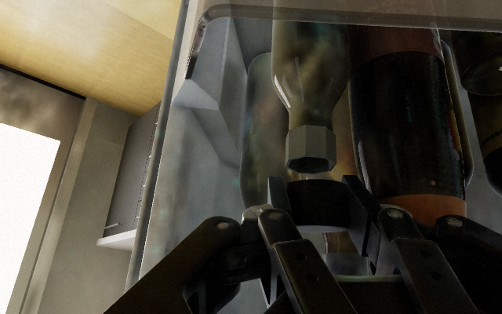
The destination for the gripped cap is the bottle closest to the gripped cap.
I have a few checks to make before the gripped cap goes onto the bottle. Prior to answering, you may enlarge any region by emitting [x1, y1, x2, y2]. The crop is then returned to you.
[270, 120, 390, 240]
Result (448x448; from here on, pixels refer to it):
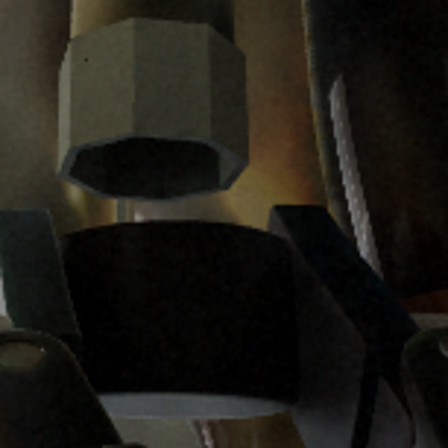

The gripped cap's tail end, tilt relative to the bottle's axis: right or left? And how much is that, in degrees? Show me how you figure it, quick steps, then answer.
Leading end at x=168, y=248
20 mm back along its center line: x=172, y=407
If it were straight, that would be at x=171, y=405
The difference has a component of 0.7 px right
At about 8.36 px/mm, that's 0.7 / 8.36 = 0.1 mm
Its tail end leans asin(0.1 / 20) = 0° that way
=> 0°

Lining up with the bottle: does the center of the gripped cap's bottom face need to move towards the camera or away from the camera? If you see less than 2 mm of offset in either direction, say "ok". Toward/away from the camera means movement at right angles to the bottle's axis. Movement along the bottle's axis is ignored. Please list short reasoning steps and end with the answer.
Leading end at x=168, y=248, bottle at x=150, y=170
Gap along the axis ≈ 12.3 mm
Pushed straight on, it lands at x=167, y=158
Its miss has a component of 12.6 px towards the camera
Scale that way ≈ 2.81 px/mm
Offset = 12.6 / 2.81 = 4.5 mm
=> Away

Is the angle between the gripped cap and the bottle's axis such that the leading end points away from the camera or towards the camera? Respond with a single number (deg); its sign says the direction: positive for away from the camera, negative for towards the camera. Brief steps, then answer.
Leading end at x=168, y=248
20 mm back along its center line: x=172, y=407
If it were straight, that would be at x=171, y=405
The difference has a component of 3.2 px away from the camera
At about 1.66 px/mm, that's 3.2 / 1.66 = 1.9 mm
Its tail end leans asin(1.9 / 20) = 5° that way, so its leading end points towards the camera
=> -5
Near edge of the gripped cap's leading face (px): x=169, y=218
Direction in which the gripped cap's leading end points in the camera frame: [0.03, -0.95, 0.30]
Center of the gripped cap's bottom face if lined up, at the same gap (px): x=151, y=258
